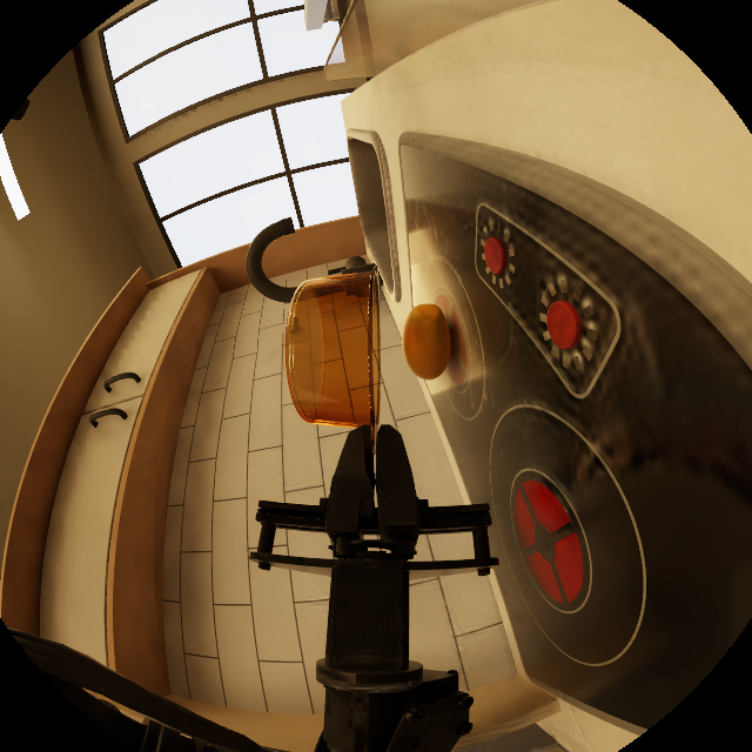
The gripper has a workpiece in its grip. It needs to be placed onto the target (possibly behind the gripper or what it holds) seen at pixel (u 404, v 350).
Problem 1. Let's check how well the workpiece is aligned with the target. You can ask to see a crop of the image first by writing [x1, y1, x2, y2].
[210, 230, 490, 510]
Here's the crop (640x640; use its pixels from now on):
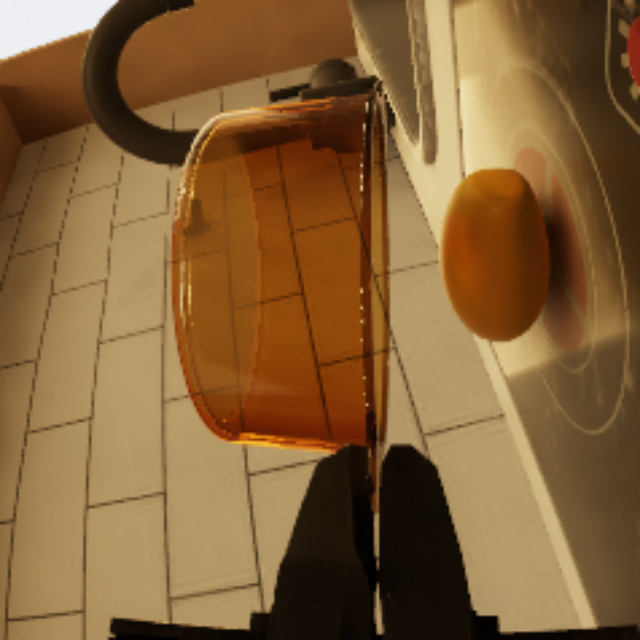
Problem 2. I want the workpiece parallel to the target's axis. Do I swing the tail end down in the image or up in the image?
Down
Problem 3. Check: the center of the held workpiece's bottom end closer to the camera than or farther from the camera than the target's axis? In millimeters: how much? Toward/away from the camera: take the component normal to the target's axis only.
Hard to tell from this view: probably between 18.0 mm closer and 0.0 mm. A closer look or another angle would help.
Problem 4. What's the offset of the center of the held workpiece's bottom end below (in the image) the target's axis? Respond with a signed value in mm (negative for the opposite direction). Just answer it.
-3.2
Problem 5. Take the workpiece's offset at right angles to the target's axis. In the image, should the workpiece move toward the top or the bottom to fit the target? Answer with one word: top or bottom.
bottom
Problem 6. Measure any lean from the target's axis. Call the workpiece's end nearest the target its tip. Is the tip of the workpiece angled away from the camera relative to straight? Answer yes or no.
no
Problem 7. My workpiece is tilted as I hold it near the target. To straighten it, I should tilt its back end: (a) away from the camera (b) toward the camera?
b
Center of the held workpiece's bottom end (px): (382, 275)
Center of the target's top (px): (444, 275)
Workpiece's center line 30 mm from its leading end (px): (255, 277)
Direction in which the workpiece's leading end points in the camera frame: [1.00, -0.01, -0.05]
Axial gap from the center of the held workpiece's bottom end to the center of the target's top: 14.2 mm
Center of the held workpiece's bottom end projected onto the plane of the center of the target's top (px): (442, 261)
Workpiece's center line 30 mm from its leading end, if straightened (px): (256, 304)
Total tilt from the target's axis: 13.7 degrees
